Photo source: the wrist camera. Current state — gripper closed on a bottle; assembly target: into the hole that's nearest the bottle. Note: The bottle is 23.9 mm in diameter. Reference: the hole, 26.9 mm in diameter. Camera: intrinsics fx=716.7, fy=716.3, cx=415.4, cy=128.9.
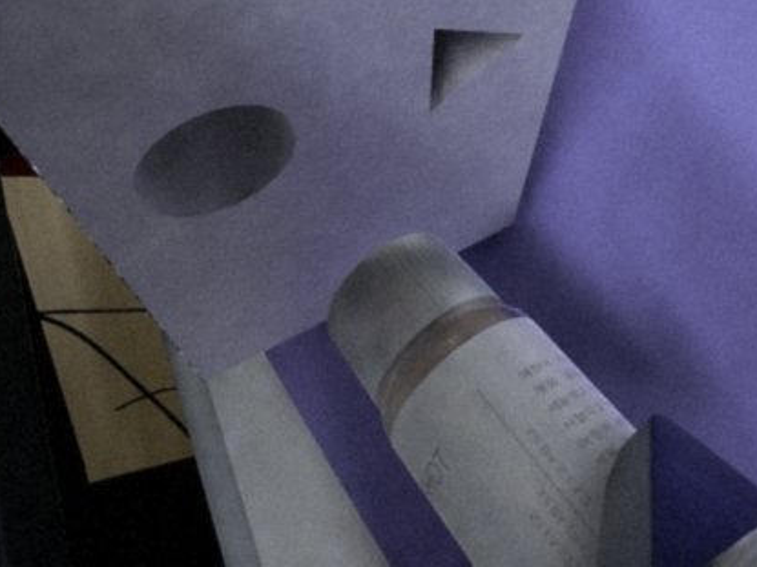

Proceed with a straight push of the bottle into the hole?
No. Swing the bottle's back end 8 degrees left and 10 degrees to the far side, pivoting on its leading end. Move the bottle 14 mm left and 1 mm to the near side. Then guide it straight in.
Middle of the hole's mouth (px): [218, 164]
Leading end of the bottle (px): [387, 286]
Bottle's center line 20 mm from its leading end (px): [473, 394]
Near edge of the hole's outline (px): [190, 119]
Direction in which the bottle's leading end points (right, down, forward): [-0.58, -0.56, 0.59]
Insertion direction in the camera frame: [-0.49, -0.72, 0.49]
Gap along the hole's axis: 31 mm
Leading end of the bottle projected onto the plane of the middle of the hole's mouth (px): [298, 129]
